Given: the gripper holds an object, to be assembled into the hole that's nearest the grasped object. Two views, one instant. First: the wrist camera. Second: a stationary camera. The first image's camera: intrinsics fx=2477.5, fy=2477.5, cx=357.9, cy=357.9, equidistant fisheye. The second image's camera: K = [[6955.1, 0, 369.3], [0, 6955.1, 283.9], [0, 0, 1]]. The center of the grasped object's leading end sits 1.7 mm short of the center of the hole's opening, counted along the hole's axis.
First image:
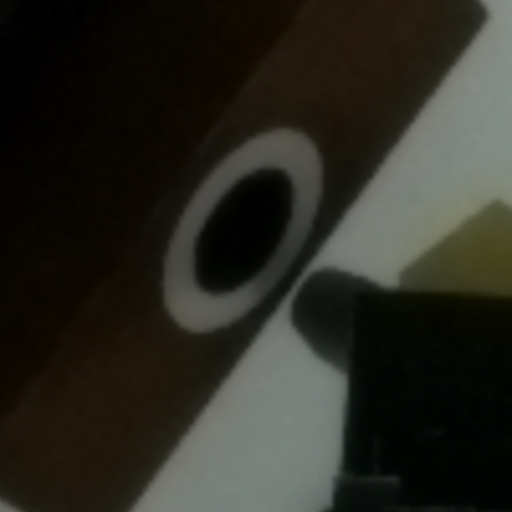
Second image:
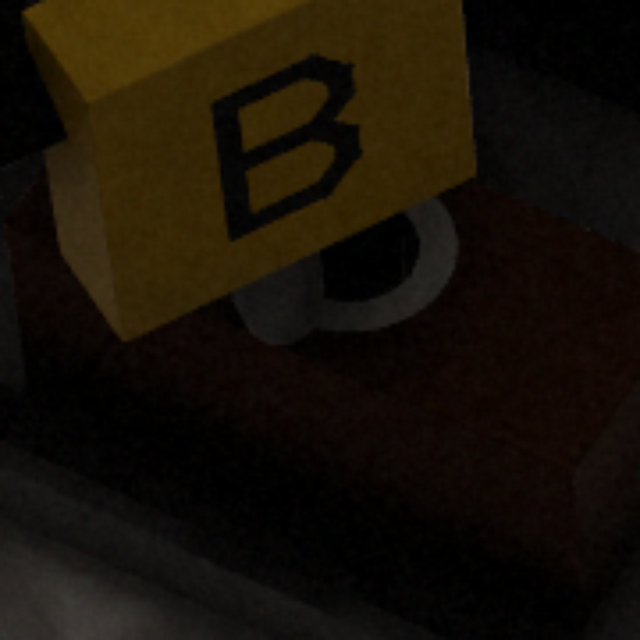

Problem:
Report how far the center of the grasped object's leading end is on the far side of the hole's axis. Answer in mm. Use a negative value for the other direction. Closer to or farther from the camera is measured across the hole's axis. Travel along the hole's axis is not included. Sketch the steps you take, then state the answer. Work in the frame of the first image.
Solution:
The first image: leading end at (310, 295), hole at (243, 232)
The second image: leading end at (282, 320), hole at (351, 248)
Let g be the gap along the axis, d the offset away from the first image's camera, and s the offset downward in the first image
s ≈ 1.0 mm
In the first image it looks 5.8 mm out along the axis: 0.85 g + 0.52 d = 5.8
In the second image it looks -4.3 mm out along the axis: 0.63 g - 0.68 d + 0.37 s = -4.3
Solving: g = 1.7 mm, d = 8.4 mm
So: 8.4
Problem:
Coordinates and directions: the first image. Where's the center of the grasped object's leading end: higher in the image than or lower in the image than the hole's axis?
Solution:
Lower
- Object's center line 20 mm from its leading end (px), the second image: (258, 125)
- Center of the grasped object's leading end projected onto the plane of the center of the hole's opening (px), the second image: (283, 336)
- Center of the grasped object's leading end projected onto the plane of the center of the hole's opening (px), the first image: (292, 283)
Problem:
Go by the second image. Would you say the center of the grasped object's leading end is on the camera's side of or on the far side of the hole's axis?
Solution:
Camera's side
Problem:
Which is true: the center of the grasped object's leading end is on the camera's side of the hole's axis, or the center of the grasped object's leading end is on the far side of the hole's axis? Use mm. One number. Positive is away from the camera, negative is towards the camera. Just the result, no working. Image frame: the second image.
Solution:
-6.8
